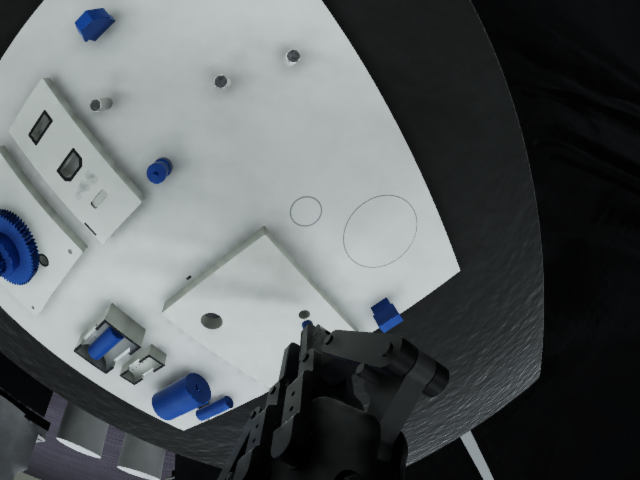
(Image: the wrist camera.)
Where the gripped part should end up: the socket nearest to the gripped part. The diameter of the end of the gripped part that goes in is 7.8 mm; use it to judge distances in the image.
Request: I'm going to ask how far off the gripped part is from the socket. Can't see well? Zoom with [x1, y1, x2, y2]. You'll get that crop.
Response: [250, 240, 350, 340]
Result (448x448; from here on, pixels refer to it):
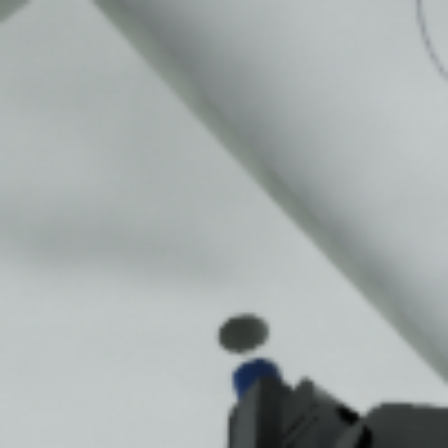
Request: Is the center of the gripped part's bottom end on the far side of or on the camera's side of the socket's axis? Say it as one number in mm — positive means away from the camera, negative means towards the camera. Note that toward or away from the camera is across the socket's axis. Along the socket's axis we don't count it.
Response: -10
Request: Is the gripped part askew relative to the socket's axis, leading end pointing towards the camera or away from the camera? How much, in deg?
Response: Can't tell exactly from this view: somewhere between 8° towards and 27° away. I'd look again from closer, or from another side.
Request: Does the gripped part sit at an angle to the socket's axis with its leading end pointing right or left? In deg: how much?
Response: Can't tell exactly from this view: somewhere between 8° left and 26° right. I'd look again from closer, or from another side.
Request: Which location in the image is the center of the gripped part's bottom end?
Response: (255, 374)
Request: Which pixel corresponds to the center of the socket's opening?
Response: (243, 334)
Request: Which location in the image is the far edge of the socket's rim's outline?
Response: (248, 352)
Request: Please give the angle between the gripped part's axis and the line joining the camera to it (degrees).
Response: 46°
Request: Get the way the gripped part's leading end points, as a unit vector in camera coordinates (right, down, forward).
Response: [-0.23, -0.47, 0.85]
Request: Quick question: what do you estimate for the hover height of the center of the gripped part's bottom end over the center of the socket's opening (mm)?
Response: 20 mm
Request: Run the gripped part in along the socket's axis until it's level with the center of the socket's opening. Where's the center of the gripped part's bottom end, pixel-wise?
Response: (233, 293)
